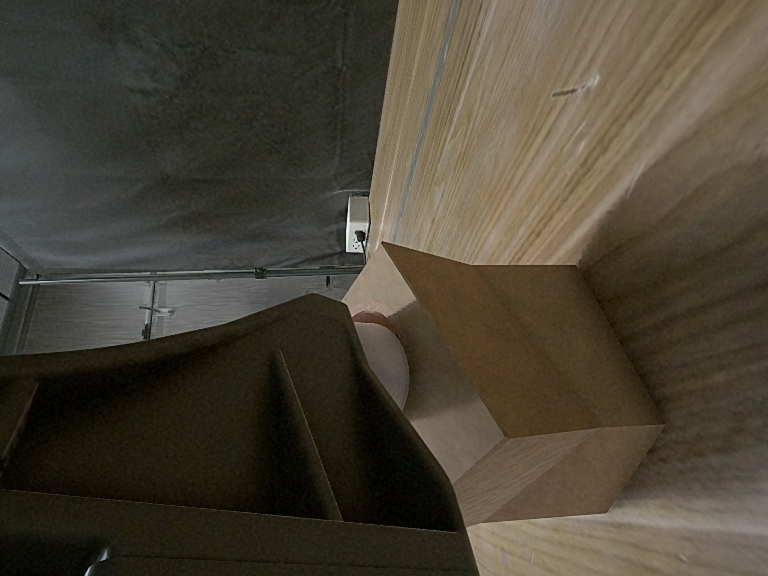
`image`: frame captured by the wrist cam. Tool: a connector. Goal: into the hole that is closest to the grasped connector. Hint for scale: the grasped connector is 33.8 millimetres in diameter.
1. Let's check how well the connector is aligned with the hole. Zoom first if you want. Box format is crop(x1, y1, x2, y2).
crop(210, 310, 460, 560)
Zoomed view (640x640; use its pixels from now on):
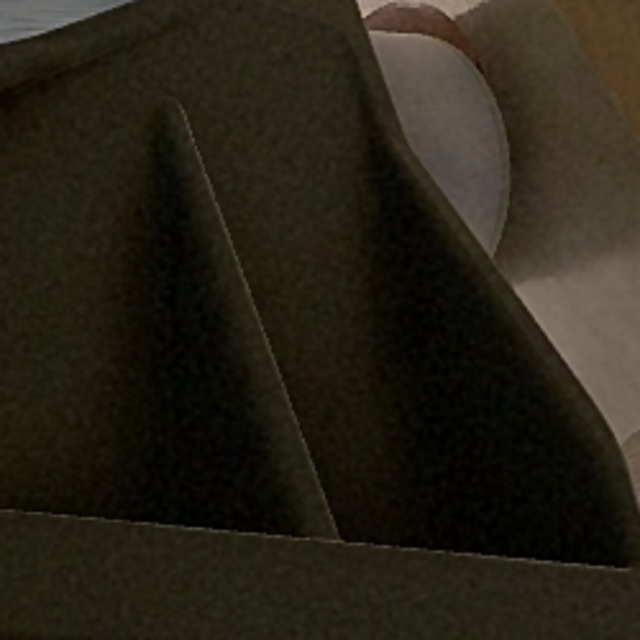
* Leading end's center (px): (416, 168)
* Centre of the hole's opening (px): (395, 141)
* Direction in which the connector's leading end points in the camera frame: [0.73, 0.09, 0.68]
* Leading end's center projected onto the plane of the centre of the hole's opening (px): (428, 169)
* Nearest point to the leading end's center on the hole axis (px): (384, 140)

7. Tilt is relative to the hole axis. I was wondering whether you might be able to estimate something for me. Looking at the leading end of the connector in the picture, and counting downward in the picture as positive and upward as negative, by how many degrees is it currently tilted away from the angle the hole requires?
-2.9°

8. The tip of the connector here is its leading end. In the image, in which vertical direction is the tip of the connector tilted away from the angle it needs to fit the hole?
Up

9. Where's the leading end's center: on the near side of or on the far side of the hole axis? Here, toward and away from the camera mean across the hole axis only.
Near side

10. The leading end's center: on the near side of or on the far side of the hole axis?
Near side
